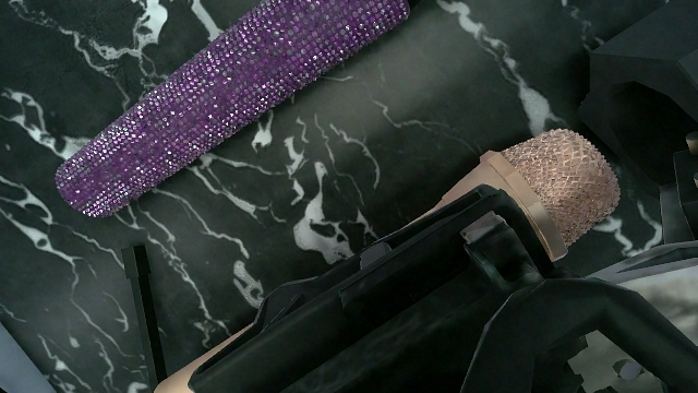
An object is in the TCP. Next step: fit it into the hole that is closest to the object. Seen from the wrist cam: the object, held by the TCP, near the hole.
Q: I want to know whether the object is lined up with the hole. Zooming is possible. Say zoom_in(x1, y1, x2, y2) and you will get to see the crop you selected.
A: zoom_in(458, 40, 698, 280)
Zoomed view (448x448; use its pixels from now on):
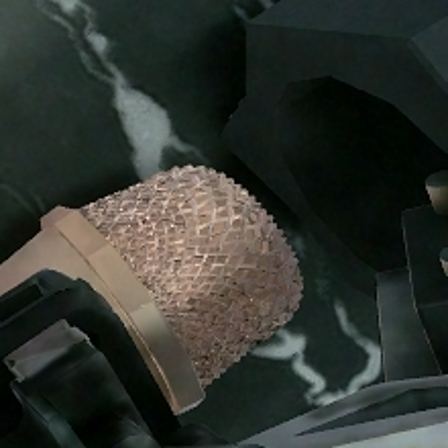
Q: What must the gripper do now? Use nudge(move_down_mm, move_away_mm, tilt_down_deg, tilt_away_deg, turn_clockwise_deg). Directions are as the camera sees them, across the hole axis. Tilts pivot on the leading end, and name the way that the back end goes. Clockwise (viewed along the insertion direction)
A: nudge(5.7, -9.2, 0, 0, 0)
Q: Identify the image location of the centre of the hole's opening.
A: (372, 191)
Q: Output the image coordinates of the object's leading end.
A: (254, 227)
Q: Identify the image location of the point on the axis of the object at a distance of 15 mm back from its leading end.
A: (188, 265)
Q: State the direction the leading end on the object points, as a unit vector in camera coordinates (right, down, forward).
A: [0.82, -0.54, -0.19]
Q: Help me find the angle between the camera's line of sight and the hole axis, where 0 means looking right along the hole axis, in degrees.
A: 66
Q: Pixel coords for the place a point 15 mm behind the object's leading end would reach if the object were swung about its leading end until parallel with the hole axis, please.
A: (188, 265)
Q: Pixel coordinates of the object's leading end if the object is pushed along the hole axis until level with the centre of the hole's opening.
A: (333, 180)
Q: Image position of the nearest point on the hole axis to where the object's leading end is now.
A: (286, 241)
